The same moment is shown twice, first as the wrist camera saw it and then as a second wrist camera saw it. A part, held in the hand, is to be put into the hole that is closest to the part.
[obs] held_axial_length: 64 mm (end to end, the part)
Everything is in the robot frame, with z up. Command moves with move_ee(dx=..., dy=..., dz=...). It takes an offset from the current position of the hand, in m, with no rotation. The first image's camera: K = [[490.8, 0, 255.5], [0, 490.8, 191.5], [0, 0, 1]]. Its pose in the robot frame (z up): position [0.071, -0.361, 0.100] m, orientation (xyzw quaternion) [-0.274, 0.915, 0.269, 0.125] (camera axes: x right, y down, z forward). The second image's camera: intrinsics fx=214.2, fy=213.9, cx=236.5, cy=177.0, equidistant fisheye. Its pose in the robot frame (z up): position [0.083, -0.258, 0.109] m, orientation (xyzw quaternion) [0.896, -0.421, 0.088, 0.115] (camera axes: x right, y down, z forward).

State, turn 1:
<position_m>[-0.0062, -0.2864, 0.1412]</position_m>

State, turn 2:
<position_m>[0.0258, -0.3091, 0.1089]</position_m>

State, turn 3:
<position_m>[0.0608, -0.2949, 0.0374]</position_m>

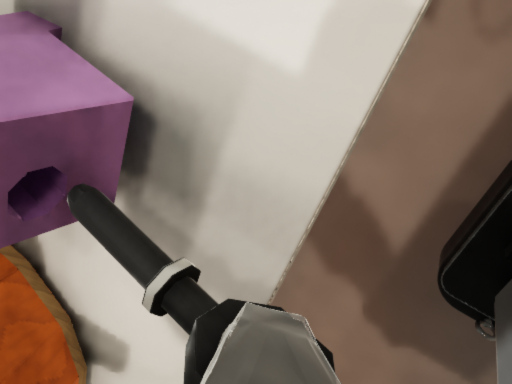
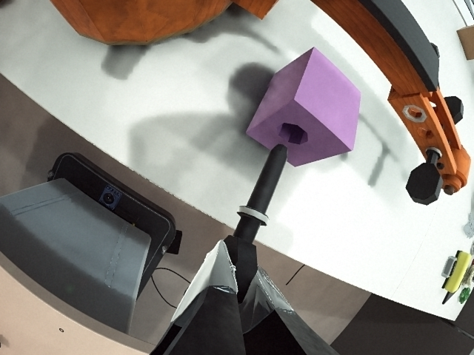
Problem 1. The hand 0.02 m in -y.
move_ee(dx=0.0000, dy=-0.0200, dz=0.0000)

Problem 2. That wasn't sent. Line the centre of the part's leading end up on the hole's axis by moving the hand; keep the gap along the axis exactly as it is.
move_ee(dx=0.0017, dy=0.0012, dz=0.0059)
